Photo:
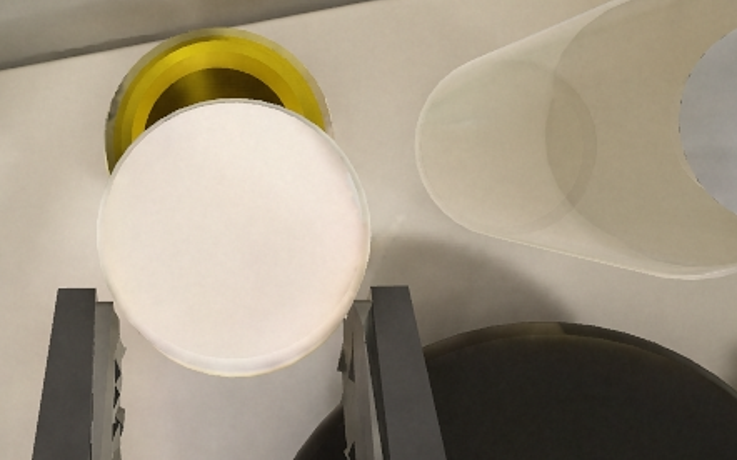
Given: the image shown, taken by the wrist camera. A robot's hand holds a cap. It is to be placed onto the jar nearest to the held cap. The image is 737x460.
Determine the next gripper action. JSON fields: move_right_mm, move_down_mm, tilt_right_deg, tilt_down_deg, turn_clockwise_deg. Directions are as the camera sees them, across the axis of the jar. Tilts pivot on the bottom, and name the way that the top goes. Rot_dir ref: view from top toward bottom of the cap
{"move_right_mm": -2.0, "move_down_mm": -13.7, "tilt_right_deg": 3, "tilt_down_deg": 14, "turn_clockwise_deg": 0}
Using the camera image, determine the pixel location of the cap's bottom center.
(235, 247)
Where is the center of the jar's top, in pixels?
(219, 138)
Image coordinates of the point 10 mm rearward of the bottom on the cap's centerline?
(233, 232)
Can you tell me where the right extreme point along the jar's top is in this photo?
(318, 138)
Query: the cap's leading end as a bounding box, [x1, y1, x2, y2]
[109, 125, 362, 377]
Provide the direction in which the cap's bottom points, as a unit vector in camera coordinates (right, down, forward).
[0.05, 0.27, 0.96]
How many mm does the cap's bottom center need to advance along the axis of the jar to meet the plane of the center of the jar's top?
Hard to tell from nearly end-on: about 0 to 10 mm. A look from the side would help.
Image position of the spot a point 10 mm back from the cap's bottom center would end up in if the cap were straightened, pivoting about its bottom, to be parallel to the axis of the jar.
(237, 253)
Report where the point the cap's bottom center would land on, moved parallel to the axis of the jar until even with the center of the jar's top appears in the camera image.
(234, 243)
